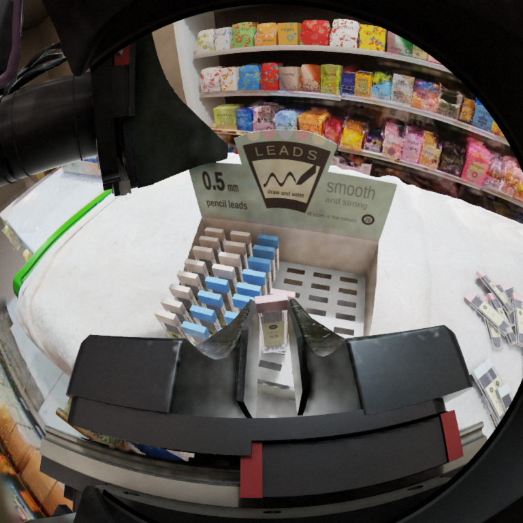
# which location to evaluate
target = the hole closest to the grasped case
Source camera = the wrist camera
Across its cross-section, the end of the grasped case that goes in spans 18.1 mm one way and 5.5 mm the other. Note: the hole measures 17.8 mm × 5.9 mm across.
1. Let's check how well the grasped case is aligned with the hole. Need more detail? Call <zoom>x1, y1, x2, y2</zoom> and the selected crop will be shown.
<zoom>230, 290, 330, 390</zoom>
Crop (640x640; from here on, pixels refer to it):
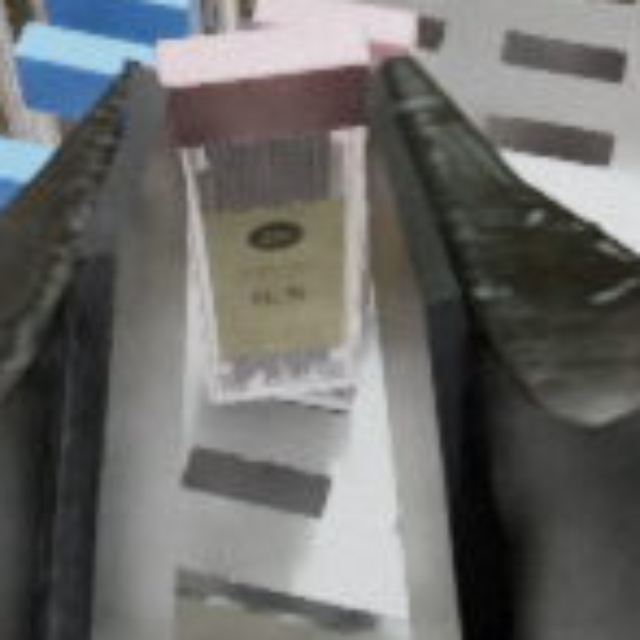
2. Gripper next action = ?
Turn the grasped case 21 degrees clockwise, as seen from its upper end. Then guide it straight in.
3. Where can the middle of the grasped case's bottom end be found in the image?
[281, 378]
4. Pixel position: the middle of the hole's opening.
[285, 380]
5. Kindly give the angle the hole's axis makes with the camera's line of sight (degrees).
24
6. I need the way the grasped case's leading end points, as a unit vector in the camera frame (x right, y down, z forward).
[0.06, 0.66, 0.75]
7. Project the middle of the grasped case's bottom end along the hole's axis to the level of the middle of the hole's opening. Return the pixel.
[282, 381]
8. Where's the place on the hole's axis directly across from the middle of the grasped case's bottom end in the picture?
[285, 376]
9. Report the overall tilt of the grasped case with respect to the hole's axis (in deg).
2
